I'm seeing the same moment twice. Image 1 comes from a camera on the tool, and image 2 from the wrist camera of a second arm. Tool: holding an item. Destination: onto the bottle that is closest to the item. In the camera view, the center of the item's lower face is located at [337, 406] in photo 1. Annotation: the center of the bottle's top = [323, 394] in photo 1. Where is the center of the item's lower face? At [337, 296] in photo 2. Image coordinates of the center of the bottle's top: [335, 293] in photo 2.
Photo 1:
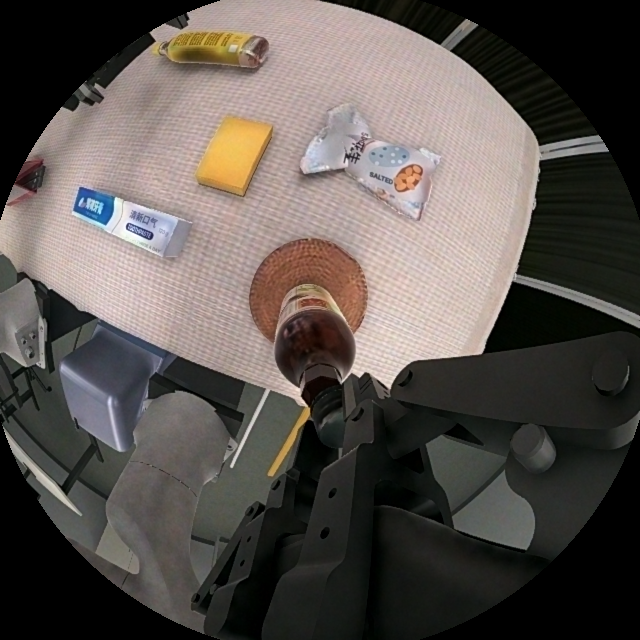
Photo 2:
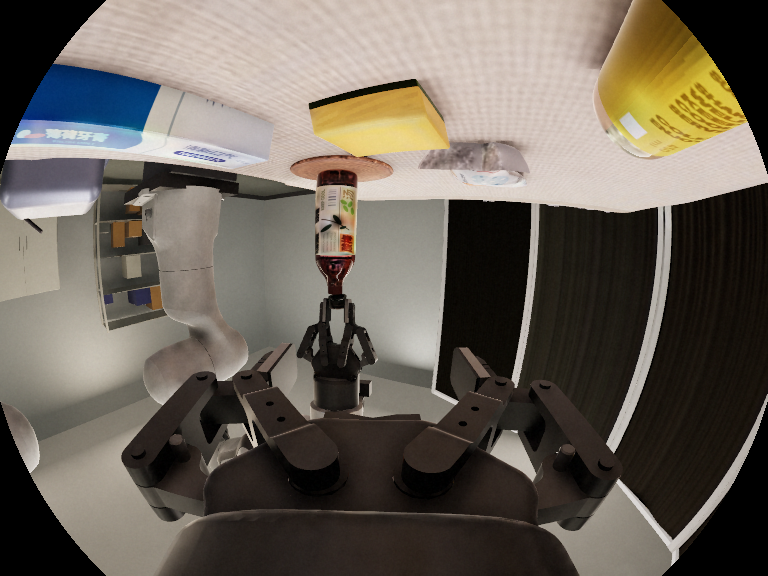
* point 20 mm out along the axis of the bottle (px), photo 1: [327, 419]
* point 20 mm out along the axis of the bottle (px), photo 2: [335, 305]
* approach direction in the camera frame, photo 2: [0.03, -0.98, -0.17]
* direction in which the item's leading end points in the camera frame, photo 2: [-0.04, -0.95, -0.30]
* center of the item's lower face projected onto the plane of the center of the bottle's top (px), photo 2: [337, 292]
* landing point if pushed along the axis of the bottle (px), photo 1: [335, 399]
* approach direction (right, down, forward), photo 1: [-0.10, -0.31, 0.94]

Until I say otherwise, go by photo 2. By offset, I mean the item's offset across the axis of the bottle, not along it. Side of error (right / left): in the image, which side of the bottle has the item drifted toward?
Right

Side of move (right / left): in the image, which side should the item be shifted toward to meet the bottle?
Left

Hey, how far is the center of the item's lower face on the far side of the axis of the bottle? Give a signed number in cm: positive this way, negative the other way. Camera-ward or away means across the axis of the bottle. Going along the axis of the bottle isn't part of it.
0.7
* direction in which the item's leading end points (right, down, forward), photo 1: [-0.23, -0.35, 0.91]

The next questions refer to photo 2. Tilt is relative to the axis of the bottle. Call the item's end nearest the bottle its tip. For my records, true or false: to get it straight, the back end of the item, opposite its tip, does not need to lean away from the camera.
True

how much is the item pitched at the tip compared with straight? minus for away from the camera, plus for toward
+6.5°
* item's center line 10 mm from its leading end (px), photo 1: [343, 419]

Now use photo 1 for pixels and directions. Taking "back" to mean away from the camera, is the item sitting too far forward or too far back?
too far back

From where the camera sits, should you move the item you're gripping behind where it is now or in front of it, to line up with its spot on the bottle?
In front

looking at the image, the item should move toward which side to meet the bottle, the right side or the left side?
the left side

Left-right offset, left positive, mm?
-6 mm
